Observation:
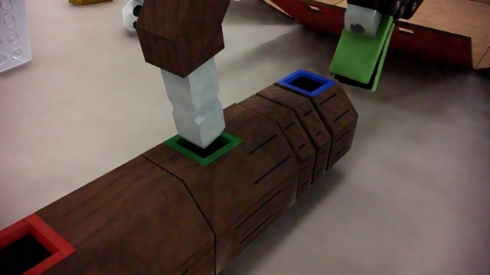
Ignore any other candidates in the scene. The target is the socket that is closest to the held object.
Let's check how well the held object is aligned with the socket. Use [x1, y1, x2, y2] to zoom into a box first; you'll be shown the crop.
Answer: [100, 0, 300, 200]
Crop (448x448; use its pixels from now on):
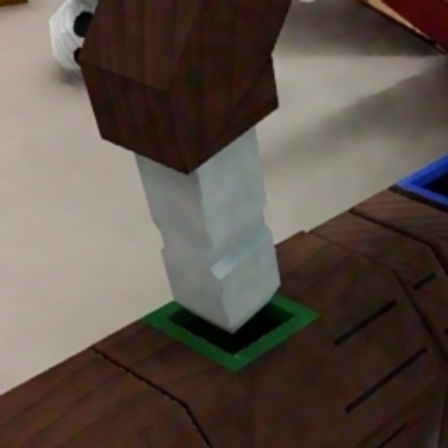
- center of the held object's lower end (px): x=230, y=307
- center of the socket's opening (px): x=231, y=316
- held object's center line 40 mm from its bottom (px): x=182, y=83
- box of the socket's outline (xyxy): [169, 284, 292, 352]
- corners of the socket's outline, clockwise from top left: x=169, y=318, x=229, y=284, x=292, y=315, x=233, y=352
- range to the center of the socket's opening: 15.8 cm
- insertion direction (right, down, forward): [-0.05, 0.83, 0.55]
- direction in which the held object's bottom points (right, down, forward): [0.09, 0.72, 0.69]
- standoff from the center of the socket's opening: 5.1 mm

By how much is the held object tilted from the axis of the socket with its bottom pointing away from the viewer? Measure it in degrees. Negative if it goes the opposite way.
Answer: 10

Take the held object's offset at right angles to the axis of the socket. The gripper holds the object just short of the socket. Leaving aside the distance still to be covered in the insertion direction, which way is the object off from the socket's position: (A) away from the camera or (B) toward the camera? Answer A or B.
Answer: B

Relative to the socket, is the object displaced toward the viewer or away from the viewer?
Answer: Toward the viewer
